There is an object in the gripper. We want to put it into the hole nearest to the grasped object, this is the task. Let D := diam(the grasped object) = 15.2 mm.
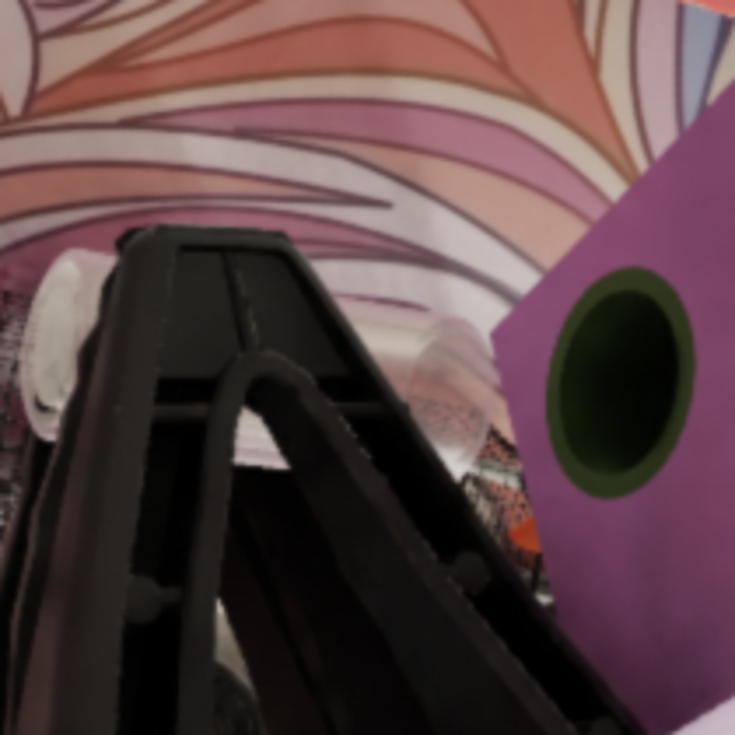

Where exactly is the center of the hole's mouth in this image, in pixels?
(615, 382)

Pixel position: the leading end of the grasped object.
(444, 402)

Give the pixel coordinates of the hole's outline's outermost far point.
(561, 374)

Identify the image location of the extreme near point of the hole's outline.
(676, 391)

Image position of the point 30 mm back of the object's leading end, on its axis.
(130, 355)

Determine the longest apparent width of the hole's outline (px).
187 px

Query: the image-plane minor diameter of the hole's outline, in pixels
116 px

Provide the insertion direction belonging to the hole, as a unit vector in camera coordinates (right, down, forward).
[0.89, 0.16, 0.43]

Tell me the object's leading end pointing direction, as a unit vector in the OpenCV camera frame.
[0.88, 0.15, 0.45]

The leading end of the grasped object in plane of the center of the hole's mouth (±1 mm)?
no

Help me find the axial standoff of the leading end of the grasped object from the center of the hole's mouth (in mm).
12 mm

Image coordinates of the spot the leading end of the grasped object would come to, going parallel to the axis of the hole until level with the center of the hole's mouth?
(555, 420)

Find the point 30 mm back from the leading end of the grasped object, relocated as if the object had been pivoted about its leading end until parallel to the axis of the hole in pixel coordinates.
(127, 350)

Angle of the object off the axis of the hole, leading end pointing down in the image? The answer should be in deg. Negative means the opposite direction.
-1

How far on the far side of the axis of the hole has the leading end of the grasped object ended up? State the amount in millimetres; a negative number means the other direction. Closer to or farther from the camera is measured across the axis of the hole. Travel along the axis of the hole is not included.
8

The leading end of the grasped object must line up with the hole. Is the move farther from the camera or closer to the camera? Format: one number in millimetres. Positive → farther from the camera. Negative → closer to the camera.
-8

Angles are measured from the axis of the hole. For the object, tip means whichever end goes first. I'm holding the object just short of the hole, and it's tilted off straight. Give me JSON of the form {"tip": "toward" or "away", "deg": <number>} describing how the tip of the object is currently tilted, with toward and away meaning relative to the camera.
{"tip": "away", "deg": 2}

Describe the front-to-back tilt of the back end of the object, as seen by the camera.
Leaning toward the camera
